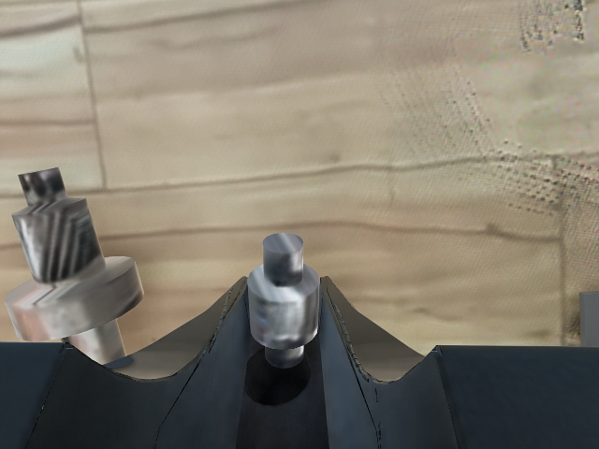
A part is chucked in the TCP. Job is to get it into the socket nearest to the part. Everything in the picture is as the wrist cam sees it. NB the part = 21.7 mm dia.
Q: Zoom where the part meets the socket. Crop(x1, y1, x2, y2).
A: crop(120, 169, 400, 449)
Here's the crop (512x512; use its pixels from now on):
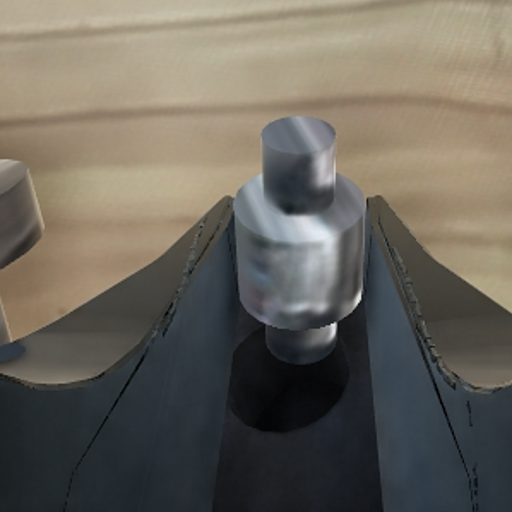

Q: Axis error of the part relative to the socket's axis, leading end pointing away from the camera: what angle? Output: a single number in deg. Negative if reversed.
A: -7

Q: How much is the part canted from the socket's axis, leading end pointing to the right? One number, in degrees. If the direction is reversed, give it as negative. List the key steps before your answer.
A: Leading end at [301, 338]
30 mm back along its center line: [299, 202]
If it were straight, that would be at [262, 227]
The difference has a component of 44.5 px to the right
At about 6.13 px/mm, that's 44.5 / 6.13 = 7.3 mm
Its back end leans asin(7.3 / 30) = 14° that way, so its leading end points to the left
So: -14

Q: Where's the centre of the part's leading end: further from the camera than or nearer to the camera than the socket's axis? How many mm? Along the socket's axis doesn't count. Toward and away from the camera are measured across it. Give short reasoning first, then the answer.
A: Leading end at [301, 338], socket at [286, 371]
Gap along the axis ≈ 4.5 mm
Pushed straight in, it lands at [306, 352]
Its miss has a component of 10.3 px further from the camera
Scale that way ≈ 4.52 px/mm
Offset = 10.3 / 4.52 = 2.3 mm
So: 2.3 mm further

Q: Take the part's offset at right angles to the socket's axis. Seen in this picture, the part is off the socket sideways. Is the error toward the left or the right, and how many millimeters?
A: Toward the right, 4.6 mm

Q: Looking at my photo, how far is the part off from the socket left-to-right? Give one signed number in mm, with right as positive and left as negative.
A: +4.6 mm
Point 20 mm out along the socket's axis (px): [260, 304]
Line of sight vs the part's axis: 47°
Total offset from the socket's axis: 5.1 mm
